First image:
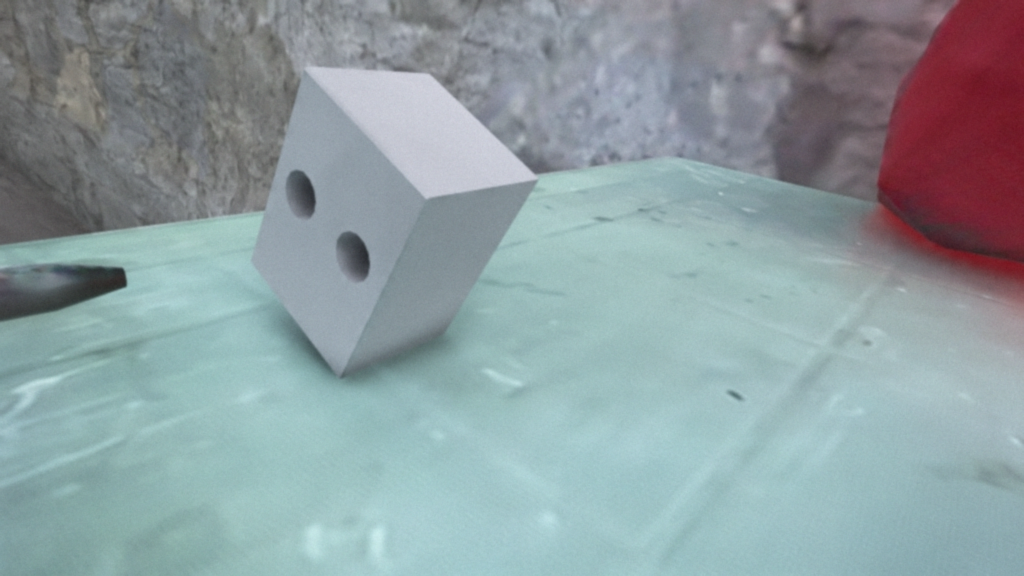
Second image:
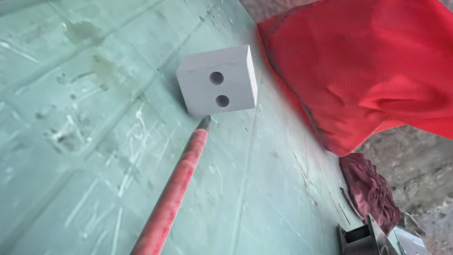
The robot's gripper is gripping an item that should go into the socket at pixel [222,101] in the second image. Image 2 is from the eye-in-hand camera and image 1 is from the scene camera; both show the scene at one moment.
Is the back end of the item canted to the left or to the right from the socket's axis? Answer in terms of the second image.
left

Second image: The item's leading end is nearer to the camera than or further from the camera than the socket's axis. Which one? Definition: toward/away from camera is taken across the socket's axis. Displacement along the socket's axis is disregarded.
nearer

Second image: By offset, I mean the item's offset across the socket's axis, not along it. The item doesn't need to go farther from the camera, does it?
Yes, it does.

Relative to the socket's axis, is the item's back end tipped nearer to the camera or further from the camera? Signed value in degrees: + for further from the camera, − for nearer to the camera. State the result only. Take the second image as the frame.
-6

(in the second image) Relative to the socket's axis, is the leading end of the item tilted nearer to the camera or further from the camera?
further

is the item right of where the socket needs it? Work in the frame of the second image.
no

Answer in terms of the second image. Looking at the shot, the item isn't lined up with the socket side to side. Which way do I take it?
Right
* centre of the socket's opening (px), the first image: (352, 257)
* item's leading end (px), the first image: (123, 277)
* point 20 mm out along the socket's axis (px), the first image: (242, 284)
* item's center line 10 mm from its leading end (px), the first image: (31, 289)
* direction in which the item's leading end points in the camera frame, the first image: [0.69, -0.17, 0.71]
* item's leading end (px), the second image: (208, 117)
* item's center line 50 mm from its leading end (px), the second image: (185, 165)
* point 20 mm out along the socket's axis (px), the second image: (218, 117)
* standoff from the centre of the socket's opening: 32.2 mm
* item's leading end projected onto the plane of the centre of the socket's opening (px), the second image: (215, 90)
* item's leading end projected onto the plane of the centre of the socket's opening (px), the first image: (322, 237)
